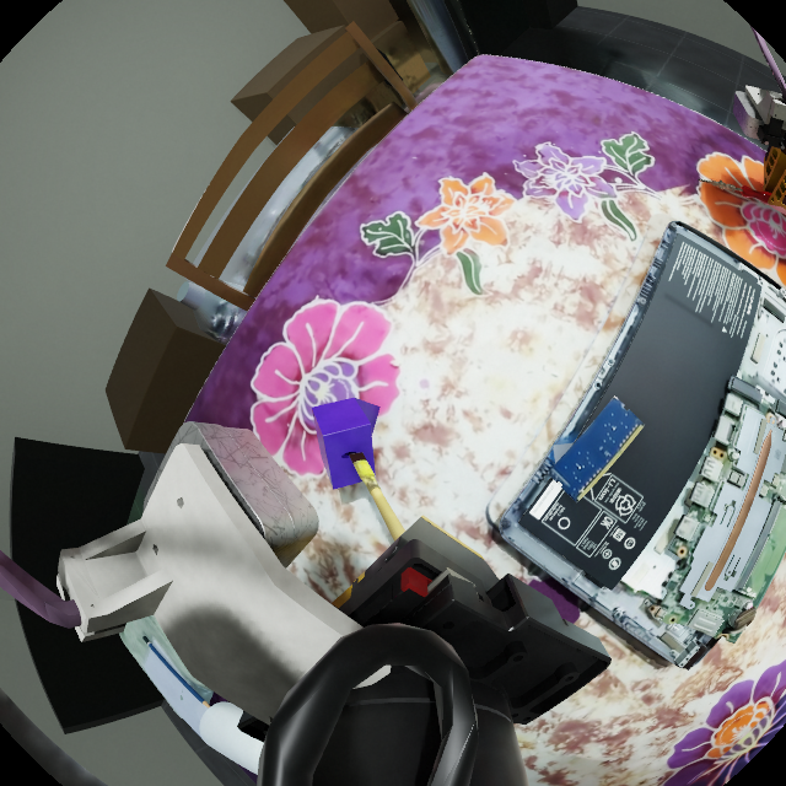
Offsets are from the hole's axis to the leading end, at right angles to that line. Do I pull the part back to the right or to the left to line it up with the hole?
left
